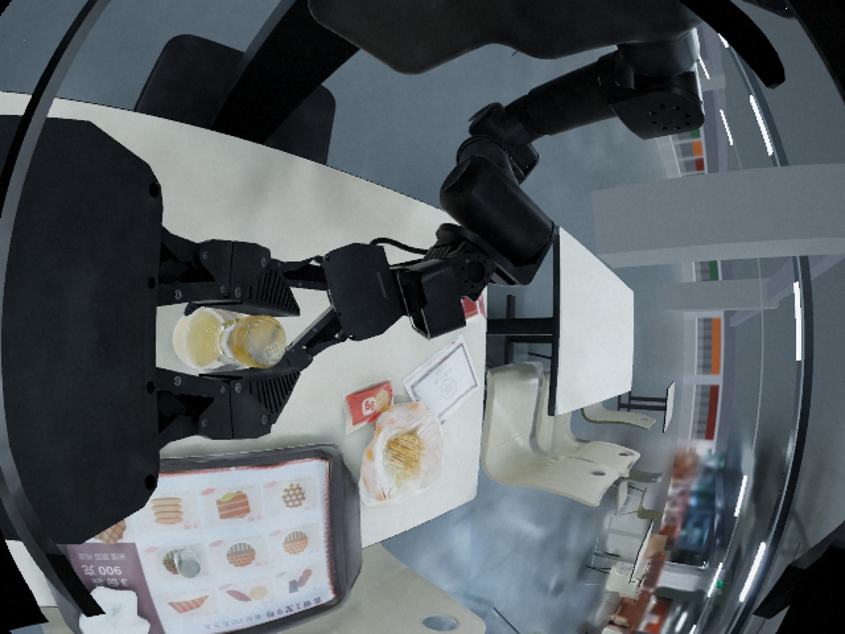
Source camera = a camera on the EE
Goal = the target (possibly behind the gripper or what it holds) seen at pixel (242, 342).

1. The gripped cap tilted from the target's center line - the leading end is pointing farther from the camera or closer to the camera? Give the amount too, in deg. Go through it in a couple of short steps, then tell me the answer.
Leading end at (251, 341)
10 mm back along its center line: (260, 341)
If it were straight, that would be at (257, 341)
The difference has a component of 4.0 px farther from the camera
At about 1.58 px/mm, that's 4.0 / 1.58 = 2.5 mm
Its back end leans asin(2.5 / 10) = 14° that way, so its leading end points closer to the camera
Final answer: 14° closer
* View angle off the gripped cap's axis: 33°
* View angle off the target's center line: 17°
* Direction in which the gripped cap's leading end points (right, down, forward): [-0.87, 0.04, 0.49]
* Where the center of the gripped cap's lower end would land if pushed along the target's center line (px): (242, 340)
